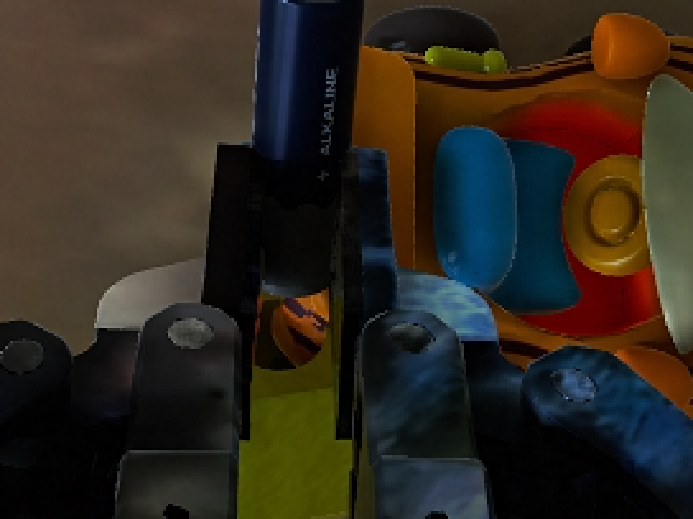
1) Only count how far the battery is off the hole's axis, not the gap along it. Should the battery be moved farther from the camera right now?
Yes

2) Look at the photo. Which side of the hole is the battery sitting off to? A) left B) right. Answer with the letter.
B

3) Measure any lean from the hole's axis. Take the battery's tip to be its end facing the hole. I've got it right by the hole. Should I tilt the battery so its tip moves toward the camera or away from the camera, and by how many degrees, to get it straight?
Tip away from the camera, 8°

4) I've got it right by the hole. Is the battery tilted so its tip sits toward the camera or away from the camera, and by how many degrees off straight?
Tip toward the camera, 8°

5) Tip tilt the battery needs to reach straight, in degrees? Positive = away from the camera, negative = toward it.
+8°
